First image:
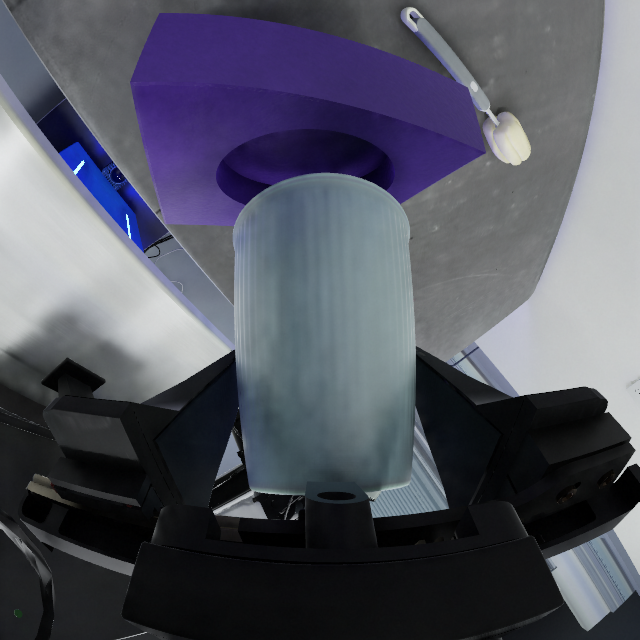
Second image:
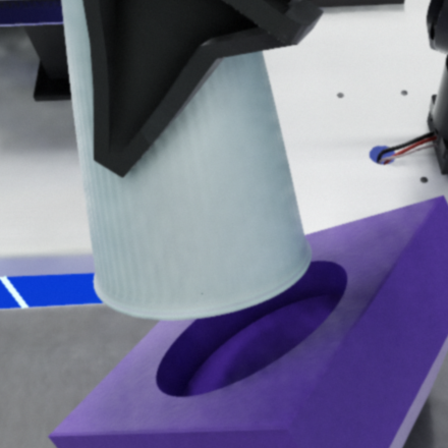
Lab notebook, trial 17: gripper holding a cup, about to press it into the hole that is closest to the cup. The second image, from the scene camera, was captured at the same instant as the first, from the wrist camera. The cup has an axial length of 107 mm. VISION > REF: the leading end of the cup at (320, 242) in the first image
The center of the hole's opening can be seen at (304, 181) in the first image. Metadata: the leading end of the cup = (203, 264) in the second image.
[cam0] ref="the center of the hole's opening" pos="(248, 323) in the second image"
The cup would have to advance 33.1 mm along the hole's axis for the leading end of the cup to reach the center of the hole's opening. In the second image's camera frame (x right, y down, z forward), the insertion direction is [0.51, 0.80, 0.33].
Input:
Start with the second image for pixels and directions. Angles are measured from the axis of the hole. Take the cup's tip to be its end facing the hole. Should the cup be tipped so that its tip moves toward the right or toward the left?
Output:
Its tip should move toward the right.
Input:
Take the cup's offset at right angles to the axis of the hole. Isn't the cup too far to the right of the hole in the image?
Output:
No
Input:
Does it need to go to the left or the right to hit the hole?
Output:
right
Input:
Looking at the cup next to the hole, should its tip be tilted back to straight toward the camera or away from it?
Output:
Its tip should be tilted back toward the camera.
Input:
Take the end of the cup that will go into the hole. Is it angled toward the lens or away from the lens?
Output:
Away from the lens
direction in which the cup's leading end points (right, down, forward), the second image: [0.13, 0.87, 0.48]
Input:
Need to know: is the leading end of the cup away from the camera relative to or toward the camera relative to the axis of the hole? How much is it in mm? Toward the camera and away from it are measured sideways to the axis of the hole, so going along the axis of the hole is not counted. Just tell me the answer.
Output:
6.9 mm toward
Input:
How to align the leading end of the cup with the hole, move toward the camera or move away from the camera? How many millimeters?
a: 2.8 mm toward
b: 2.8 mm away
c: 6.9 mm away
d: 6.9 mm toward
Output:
c
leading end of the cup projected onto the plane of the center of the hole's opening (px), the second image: (246, 331)
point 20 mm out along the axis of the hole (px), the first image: (304, 217)
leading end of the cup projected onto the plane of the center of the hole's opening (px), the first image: (319, 179)
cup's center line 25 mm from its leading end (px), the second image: (192, 204)
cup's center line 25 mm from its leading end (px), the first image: (322, 286)
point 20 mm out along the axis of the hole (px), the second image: (223, 283)
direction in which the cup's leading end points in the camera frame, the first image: [-0.03, -0.89, 0.45]
